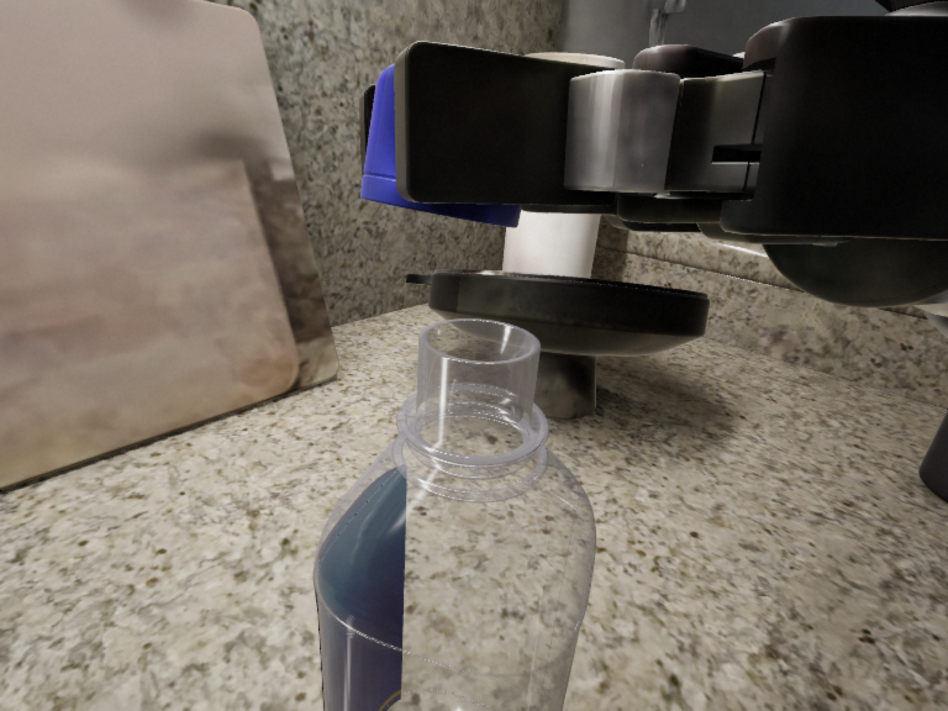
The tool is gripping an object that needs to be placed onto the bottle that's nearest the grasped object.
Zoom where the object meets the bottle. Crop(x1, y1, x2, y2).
crop(280, 110, 610, 440)
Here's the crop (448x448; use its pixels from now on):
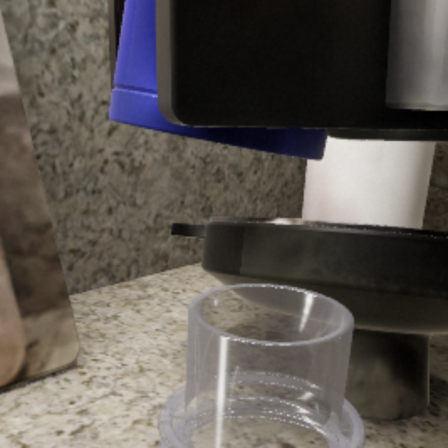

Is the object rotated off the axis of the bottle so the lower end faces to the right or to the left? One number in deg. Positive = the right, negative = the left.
-6.6

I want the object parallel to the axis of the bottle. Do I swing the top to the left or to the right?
Left

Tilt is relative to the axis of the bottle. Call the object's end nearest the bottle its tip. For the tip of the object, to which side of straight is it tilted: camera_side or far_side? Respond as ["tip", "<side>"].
["tip", "camera_side"]

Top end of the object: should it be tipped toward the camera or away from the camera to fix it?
toward

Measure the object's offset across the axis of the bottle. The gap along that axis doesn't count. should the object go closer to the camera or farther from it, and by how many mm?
closer to the camera, 4.0 mm

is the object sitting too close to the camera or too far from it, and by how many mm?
too far from the camera, 4.0 mm

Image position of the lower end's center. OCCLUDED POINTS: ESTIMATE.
(217, 140)

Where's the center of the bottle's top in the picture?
(271, 312)

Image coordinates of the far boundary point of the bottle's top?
(270, 284)

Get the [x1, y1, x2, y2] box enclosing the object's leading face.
[108, 119, 322, 161]

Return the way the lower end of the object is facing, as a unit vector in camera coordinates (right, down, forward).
[-0.18, 0.95, 0.26]

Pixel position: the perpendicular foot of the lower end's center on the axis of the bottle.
(284, 150)
